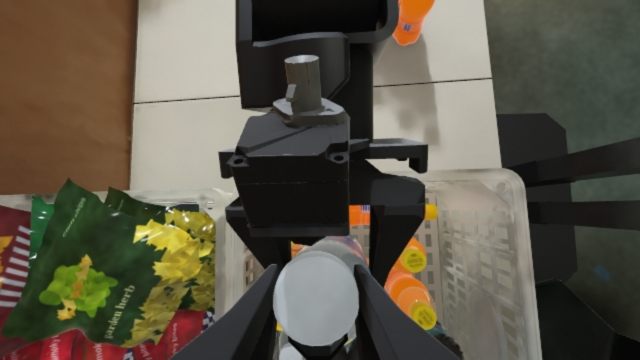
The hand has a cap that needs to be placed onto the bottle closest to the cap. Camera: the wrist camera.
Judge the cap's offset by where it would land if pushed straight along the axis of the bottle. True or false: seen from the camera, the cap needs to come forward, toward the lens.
False
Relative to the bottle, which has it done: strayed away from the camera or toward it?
toward
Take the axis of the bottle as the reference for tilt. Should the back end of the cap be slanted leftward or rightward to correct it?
It should be slanted leftward.
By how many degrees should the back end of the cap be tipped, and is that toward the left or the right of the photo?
5°, toward the left.
